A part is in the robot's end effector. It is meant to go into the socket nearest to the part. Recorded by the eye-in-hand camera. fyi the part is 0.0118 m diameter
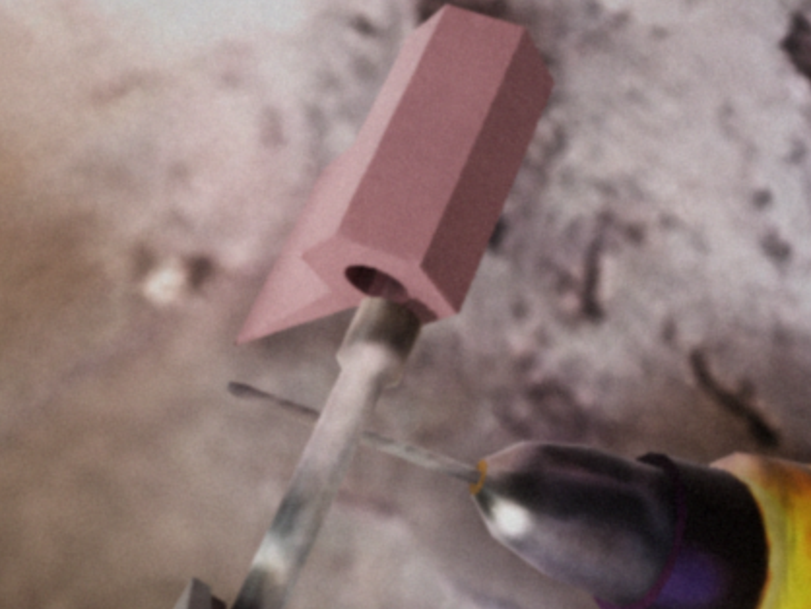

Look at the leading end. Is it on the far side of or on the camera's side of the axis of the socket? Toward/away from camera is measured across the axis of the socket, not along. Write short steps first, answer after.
Leading end at (391, 315), socket at (376, 284)
Gap along the axis ≈ 2.9 mm
Pushed straight in, it lands at (397, 301)
Its miss has a component of 6.8 px away from the camera
Scale that way ≈ 2.2 px/mm
Offset = 6.8 / 2.2 = 3.1 mm
=> far side
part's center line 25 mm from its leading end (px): (336, 437)
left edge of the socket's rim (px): (344, 269)
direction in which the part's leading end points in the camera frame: [0.42, -0.81, 0.41]
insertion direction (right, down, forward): [0.41, -0.82, 0.40]
